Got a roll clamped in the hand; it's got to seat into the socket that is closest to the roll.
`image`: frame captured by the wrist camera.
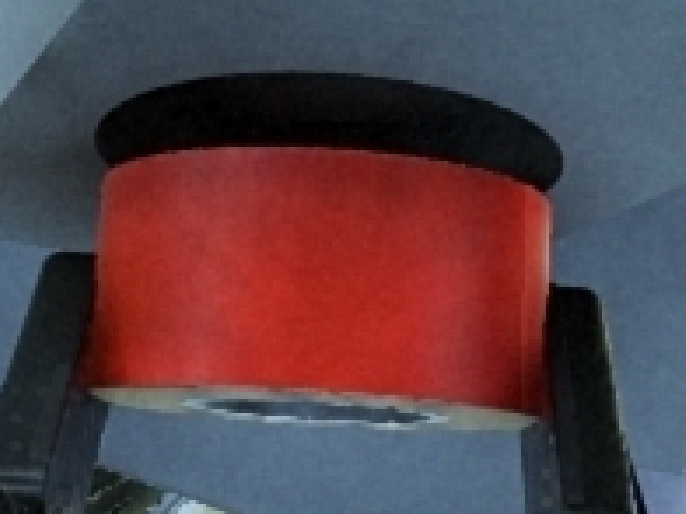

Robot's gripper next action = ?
Swing the roll's rear end 6 degrees closer to the camera, pivoting on its leading end. Move the roll 5 mm closer to the camera. Then slide it straight in.
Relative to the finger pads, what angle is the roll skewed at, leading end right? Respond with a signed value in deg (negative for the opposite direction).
0
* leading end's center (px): (325,197)
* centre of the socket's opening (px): (327,161)
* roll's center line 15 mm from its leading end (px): (318,326)
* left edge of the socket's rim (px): (95,147)
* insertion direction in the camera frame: [0.07, -0.93, 0.37]
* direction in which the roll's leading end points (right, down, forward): [0.06, -0.96, 0.27]
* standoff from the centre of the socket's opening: 3 mm
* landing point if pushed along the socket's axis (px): (326,175)
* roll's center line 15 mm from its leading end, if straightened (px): (318,324)
